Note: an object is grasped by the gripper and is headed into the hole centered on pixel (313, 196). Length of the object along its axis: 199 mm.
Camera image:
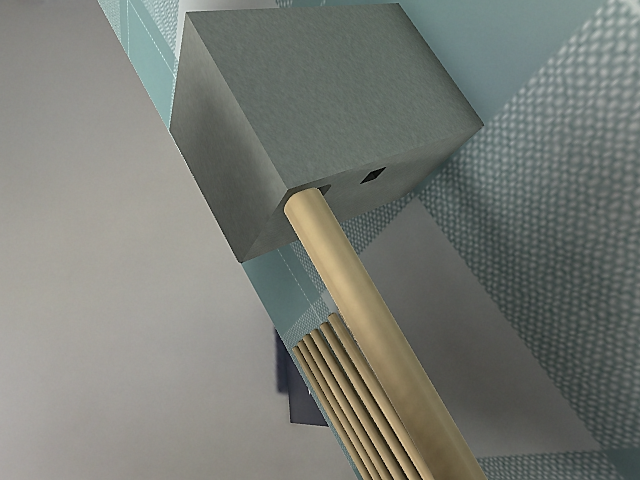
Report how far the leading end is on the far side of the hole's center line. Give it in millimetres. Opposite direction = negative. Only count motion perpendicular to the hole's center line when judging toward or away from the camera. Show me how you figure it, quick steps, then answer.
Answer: Leading end at [299, 197], hole at [313, 196]
Gap along the axis ≈ 1.4 mm
Pushed straight in, it lands at [295, 190]
Its miss has a component of 13.9 px to the near side
Scale that way ≈ 1.78 px/mm
Offset = 13.9 / 1.78 = 7.8 mm
Answer: -7.8
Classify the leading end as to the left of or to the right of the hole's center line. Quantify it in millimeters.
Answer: left, 2.1 mm
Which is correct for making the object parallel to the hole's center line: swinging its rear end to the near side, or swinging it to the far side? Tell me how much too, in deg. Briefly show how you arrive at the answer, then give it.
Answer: If it were straight, the object would be seen about 73° from end-on
It's seen about 72° from end-on
Its rear end leans 73 - 72 = 1° to the near side, so its leading end points to the far side
Answer: far side, 1°
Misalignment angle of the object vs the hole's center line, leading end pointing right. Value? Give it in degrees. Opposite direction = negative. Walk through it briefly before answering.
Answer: Leading end at [299, 197]
30 mm back along its center line: [397, 368]
If it were straight, that would be at [398, 367]
The difference has a component of 0.9 px left
At about 6.85 px/mm, that's 0.9 / 6.85 = 0.1 mm
Its rear end leans asin(0.1 / 30) = 0° that way
Answer: 0
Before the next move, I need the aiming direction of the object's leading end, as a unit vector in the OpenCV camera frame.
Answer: [-0.48, -0.85, 0.20]
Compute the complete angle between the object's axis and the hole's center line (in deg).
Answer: 1°
